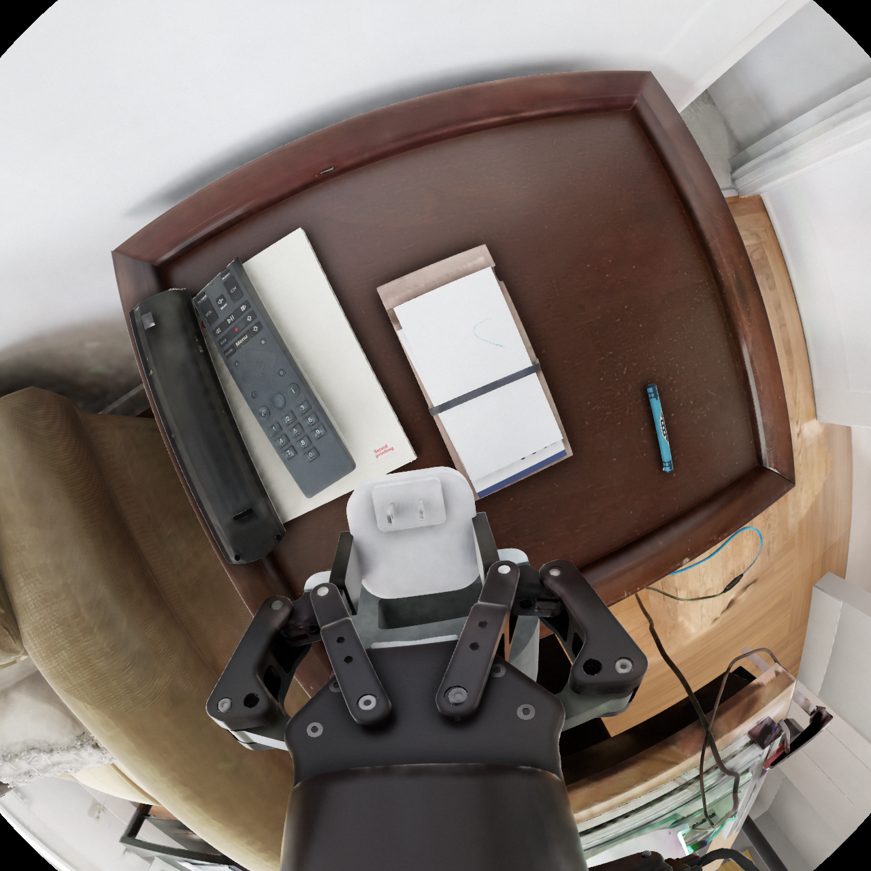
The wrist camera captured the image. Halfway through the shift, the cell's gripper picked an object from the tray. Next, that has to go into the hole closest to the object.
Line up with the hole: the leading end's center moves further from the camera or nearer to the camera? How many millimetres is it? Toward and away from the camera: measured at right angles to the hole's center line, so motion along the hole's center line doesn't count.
Nearer, 3.0 mm

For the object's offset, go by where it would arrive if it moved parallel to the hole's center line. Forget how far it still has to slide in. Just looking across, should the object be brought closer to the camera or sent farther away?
closer

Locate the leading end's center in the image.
[423, 586]

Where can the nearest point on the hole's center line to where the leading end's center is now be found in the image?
[432, 588]

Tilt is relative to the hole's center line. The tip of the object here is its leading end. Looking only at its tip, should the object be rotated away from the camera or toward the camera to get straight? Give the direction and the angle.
Away from the camera, 14°

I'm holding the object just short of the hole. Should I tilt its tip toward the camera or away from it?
Away from the camera.

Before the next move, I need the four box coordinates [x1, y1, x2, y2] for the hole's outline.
[377, 580, 499, 630]

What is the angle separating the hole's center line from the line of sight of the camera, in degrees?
44 degrees

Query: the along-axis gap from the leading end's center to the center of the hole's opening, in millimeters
13.0 mm

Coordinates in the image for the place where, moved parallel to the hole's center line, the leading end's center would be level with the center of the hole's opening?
[428, 603]

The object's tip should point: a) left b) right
b

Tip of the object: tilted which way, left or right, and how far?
3° to the left

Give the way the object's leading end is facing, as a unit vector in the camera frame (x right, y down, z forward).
[0.14, 0.98, 0.13]
